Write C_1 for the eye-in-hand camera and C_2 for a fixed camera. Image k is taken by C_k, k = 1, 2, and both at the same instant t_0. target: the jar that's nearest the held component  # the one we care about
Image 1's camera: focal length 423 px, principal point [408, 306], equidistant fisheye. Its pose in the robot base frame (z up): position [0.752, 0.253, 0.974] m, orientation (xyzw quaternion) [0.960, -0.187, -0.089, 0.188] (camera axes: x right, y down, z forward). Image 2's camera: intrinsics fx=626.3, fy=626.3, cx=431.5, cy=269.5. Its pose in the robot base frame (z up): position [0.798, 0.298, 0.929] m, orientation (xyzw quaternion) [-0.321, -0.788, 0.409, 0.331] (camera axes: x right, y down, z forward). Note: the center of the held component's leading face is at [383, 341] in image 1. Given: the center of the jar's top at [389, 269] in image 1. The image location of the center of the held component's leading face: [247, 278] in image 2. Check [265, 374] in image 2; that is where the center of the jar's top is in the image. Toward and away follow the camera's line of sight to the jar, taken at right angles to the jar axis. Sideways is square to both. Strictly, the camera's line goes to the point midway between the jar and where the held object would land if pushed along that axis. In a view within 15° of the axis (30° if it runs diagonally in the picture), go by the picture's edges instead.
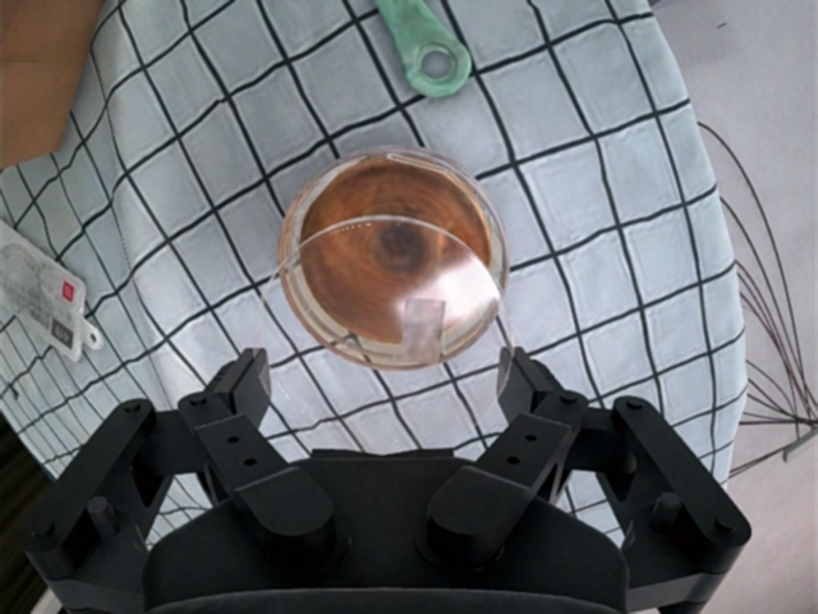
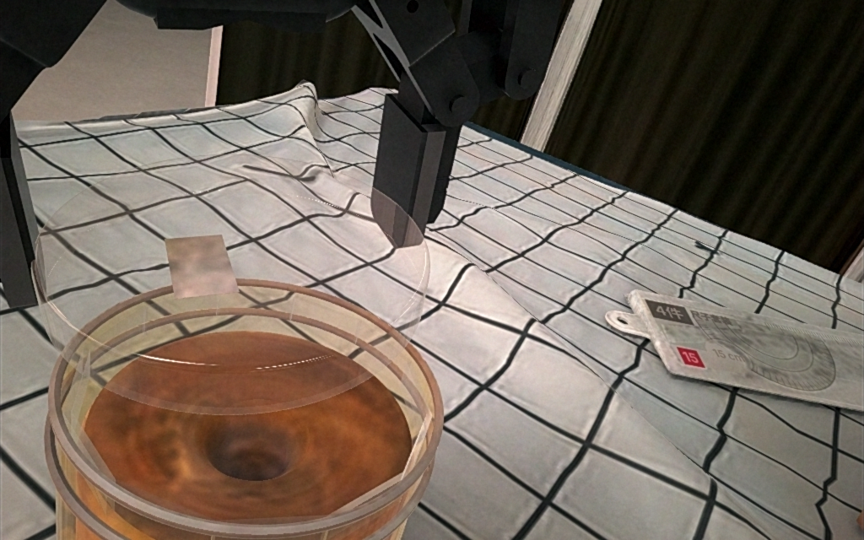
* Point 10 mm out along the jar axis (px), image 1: [384, 279]
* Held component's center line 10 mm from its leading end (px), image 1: [383, 354]
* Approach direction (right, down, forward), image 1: [0.10, -0.39, 0.91]
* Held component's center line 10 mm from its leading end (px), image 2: [247, 243]
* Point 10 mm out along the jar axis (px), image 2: [272, 338]
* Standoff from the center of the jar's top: 11.8 mm
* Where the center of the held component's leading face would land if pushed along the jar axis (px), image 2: [241, 318]
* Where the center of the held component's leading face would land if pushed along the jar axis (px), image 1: [388, 326]
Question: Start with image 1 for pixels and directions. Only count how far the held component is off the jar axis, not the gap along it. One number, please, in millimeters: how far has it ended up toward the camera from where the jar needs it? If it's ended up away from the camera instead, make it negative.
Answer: -20.7 mm
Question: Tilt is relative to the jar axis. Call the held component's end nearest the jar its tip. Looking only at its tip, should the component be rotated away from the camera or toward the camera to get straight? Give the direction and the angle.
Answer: Toward the camera, 7°
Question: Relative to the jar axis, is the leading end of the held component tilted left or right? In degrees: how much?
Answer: Left, 7°
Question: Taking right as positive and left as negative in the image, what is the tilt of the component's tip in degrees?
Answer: -7°
